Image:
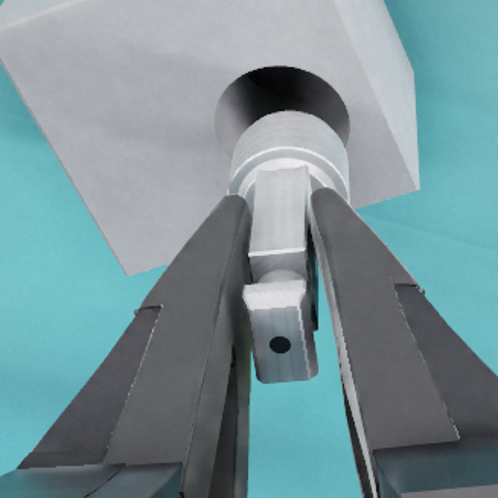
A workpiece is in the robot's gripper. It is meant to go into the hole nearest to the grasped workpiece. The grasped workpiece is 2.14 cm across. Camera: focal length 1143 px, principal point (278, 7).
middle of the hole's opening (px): (281, 125)
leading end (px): (290, 157)
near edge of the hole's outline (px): (289, 66)
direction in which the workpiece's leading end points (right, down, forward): [0.04, -0.35, 0.94]
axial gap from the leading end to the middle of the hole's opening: 13 mm
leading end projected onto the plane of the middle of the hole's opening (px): (295, 120)
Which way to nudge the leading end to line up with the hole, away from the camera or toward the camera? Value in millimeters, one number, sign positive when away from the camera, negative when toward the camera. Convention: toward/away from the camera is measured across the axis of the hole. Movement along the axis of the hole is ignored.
2
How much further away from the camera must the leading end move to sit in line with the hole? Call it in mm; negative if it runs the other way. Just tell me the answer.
2
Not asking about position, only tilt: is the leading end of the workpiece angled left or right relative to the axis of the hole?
left
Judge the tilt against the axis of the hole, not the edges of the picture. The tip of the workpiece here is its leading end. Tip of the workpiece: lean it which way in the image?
Right
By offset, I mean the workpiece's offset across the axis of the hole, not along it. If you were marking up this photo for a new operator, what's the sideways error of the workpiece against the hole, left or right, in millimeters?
Right, 3 mm
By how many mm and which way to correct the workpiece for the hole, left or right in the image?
3 mm left
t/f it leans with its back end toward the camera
true
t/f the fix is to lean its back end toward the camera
false
